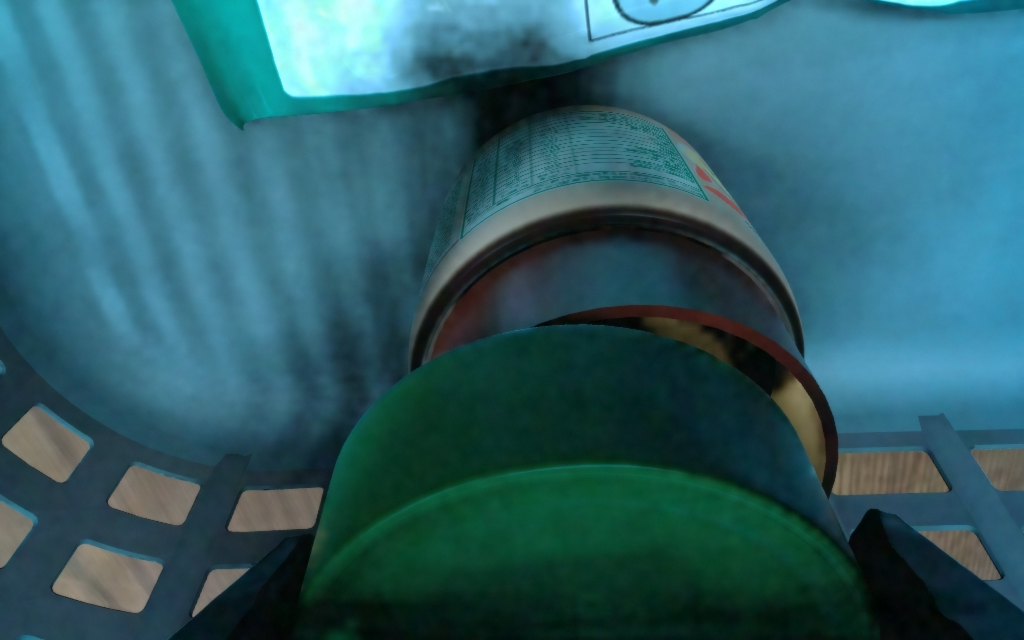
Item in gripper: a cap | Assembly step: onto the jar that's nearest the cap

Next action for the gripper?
Shift the cap 8 mm right and 4 mm towards the camera. Then push it straight on.
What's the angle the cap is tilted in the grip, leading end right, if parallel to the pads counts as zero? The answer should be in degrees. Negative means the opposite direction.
-2
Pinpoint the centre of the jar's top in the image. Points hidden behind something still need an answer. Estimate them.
[623, 486]
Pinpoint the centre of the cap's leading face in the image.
[568, 528]
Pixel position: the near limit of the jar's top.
[604, 305]
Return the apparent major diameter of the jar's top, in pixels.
428
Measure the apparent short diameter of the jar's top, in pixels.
317
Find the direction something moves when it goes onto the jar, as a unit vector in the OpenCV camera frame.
[0.00, -0.52, 0.85]
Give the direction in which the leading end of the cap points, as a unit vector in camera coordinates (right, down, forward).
[0.00, -0.51, 0.86]
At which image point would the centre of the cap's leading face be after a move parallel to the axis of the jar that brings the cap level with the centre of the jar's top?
[567, 511]
